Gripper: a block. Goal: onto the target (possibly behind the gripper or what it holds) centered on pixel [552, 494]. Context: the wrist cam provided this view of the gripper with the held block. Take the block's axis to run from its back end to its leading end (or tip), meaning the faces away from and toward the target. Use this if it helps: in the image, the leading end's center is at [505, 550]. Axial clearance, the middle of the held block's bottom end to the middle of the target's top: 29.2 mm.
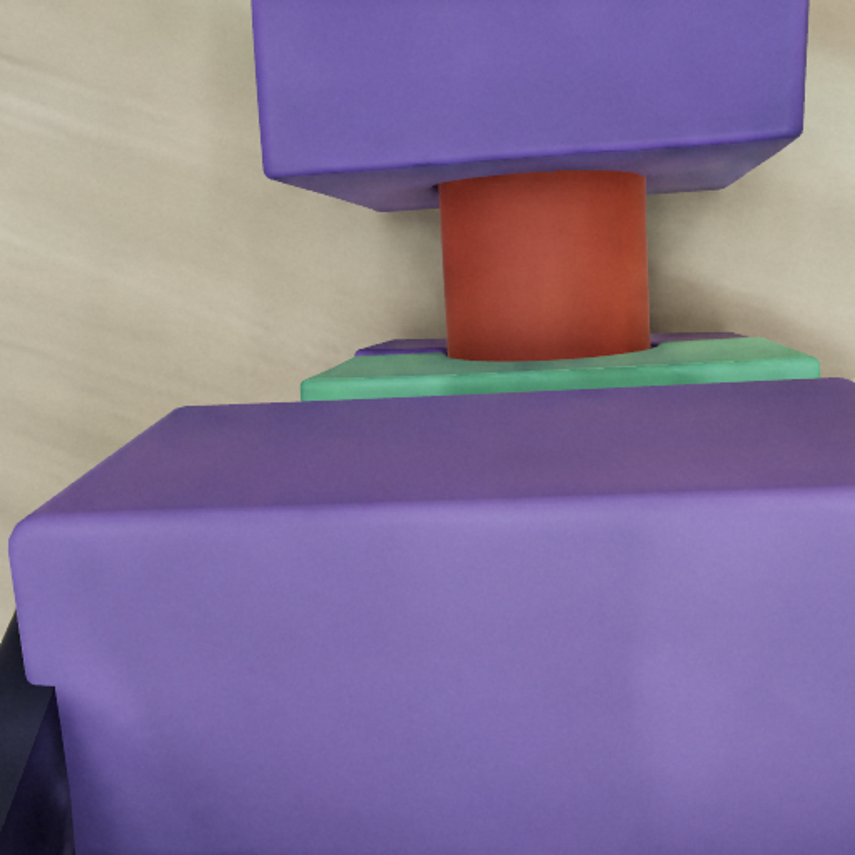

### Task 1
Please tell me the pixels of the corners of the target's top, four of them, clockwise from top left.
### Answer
[296, 379], [822, 357], [821, 615], [315, 615]

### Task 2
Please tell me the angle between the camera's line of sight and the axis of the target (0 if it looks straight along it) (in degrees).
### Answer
13°

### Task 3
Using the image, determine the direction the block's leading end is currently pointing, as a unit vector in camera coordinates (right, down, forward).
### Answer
[0.05, -0.25, 0.97]

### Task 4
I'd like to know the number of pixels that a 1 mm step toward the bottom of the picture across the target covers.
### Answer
6.7

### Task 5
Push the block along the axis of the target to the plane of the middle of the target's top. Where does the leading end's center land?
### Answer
[519, 493]

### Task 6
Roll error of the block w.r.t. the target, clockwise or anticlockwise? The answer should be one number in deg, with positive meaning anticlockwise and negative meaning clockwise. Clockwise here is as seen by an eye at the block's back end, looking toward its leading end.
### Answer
-1

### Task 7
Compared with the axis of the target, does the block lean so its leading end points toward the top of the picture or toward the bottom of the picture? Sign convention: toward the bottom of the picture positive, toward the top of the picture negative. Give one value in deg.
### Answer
-5

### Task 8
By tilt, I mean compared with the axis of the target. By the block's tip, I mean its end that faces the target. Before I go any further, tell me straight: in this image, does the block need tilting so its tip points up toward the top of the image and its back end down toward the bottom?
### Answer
No

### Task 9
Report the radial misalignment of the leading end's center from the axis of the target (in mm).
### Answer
4.8 mm
